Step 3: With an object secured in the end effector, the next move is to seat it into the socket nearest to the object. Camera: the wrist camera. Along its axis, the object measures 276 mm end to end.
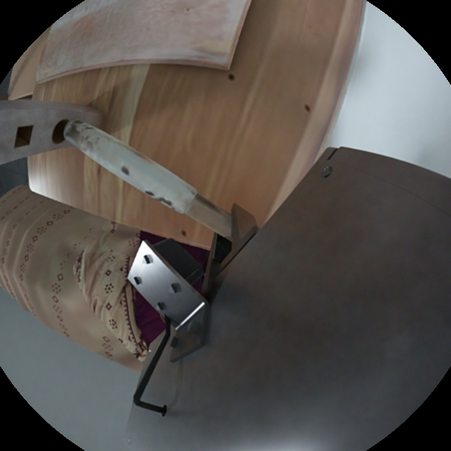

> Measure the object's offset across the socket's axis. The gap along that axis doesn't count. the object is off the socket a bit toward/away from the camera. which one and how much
toward, 5.5 mm
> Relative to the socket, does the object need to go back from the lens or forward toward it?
Back from the lens, 5.5 mm.
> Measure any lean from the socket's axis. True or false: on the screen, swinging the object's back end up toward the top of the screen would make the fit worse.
False
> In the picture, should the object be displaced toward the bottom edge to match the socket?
Yes
